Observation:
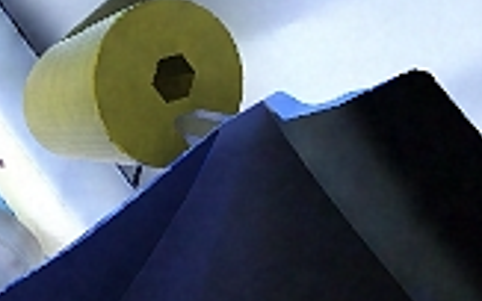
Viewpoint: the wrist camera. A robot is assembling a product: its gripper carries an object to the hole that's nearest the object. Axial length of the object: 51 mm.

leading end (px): [180, 124]
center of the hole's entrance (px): [174, 77]
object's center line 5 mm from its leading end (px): [194, 127]
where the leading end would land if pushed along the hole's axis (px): [173, 124]
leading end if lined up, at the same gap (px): [180, 76]
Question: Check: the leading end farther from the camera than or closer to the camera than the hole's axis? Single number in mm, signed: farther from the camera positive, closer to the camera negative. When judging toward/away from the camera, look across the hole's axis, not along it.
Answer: -0.8
